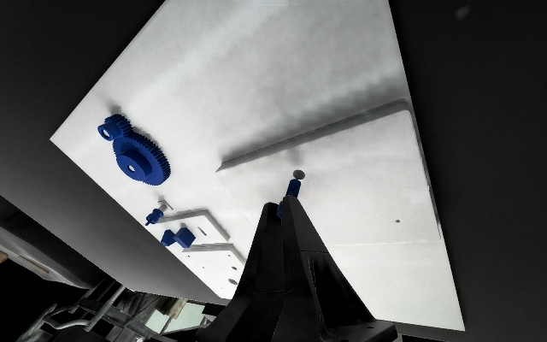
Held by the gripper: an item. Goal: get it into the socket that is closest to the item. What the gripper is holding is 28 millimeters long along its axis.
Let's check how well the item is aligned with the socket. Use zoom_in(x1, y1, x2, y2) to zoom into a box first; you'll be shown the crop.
zoom_in(250, 130, 350, 230)
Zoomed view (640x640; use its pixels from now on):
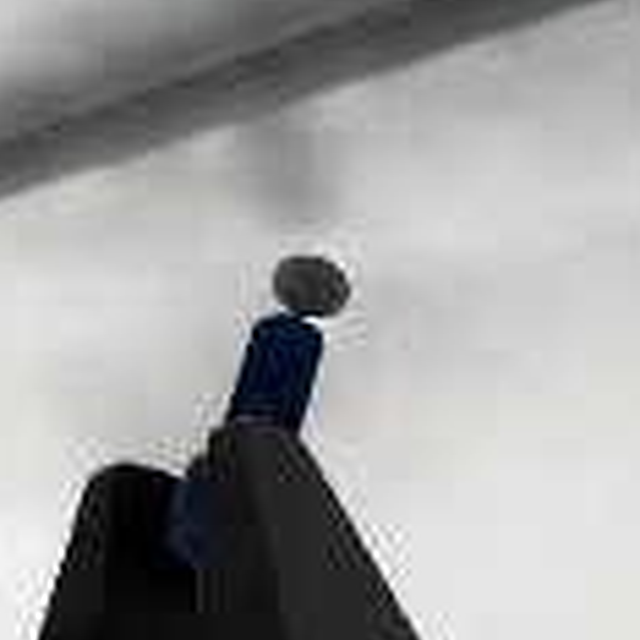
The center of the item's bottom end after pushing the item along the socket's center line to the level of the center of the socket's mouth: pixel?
(307, 286)
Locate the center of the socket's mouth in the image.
(310, 287)
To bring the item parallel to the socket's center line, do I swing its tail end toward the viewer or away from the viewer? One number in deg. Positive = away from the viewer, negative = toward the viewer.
-9.2
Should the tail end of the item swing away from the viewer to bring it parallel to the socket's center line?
no
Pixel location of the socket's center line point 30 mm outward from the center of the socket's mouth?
(239, 467)
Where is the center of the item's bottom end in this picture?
(288, 334)
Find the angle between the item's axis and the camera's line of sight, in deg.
51.4°
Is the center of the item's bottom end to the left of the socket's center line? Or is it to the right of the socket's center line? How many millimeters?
left, 0.3 mm
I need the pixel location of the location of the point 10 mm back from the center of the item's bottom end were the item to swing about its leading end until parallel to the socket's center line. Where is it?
(265, 393)
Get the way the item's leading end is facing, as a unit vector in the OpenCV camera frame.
[0.28, -0.72, 0.64]
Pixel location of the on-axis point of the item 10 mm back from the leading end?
(268, 405)
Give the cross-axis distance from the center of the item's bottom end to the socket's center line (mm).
0.3 mm
